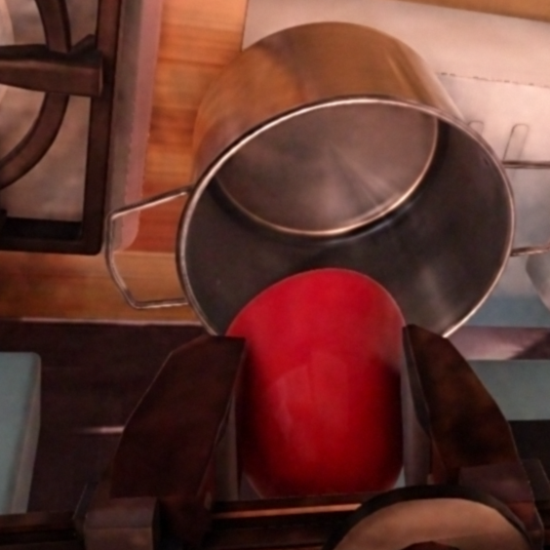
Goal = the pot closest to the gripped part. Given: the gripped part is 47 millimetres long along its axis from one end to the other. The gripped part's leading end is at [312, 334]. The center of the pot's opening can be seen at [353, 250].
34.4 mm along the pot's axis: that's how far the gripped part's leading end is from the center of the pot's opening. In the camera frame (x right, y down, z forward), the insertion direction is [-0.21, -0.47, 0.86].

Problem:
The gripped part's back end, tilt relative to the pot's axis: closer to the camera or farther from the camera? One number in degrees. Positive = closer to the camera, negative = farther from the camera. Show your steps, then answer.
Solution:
If it were straight, the gripped part would be seen about 44° from end-on
It's seen about 45° from end-on
Its back end leans 45 - 44 = 1° farther from the camera, so its leading end points closer to the camera
So: -1

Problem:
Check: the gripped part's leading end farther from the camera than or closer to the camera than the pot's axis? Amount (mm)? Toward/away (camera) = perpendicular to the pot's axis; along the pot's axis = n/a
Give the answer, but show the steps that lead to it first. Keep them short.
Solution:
Leading end at [312, 334], pot at [353, 250]
Gap along the axis ≈ 34.4 mm
Pushed straight in, it lands at [297, 243]
Its miss has a component of 19.5 px closer to the camera
Scale that way ≈ 2.95 px/mm
Offset = 19.5 / 2.95 = 6.6 mm
So: Closer, 6.6 mm

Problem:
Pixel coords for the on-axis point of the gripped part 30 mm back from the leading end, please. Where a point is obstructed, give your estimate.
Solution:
[327, 446]

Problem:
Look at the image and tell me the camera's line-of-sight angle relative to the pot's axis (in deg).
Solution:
39 degrees
